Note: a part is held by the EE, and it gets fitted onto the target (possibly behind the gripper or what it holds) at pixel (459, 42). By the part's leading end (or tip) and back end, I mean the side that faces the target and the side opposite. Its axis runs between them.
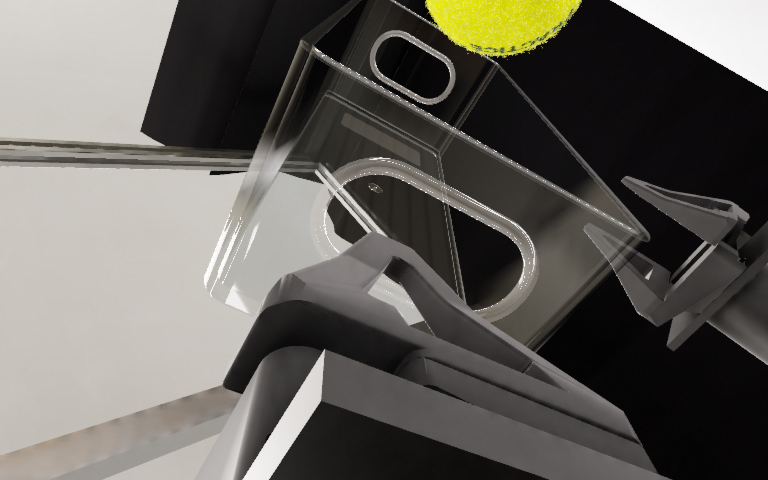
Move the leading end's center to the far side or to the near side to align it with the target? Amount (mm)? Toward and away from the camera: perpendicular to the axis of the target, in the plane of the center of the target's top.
Unclear from this view: probably between 10.0 mm to the near side and 4.0 mm to the far side. A closer look or another angle would help.
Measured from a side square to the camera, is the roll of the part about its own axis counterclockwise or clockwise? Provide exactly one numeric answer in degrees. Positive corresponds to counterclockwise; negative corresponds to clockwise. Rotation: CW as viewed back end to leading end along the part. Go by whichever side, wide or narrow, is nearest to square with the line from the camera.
-8.6
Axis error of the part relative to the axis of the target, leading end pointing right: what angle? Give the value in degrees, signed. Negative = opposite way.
0.1
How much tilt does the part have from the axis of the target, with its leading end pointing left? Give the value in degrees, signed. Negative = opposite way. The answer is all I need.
-0.1
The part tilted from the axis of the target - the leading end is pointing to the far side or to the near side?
Far side
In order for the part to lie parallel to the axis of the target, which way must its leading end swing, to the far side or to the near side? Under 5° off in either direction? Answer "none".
none
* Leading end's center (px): x=451, y=57
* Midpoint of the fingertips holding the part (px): x=367, y=288
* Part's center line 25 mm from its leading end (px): x=421, y=108
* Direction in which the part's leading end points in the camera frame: [0.48, -0.77, -0.43]
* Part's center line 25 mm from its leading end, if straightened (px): x=422, y=107
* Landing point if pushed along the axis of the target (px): x=460, y=42
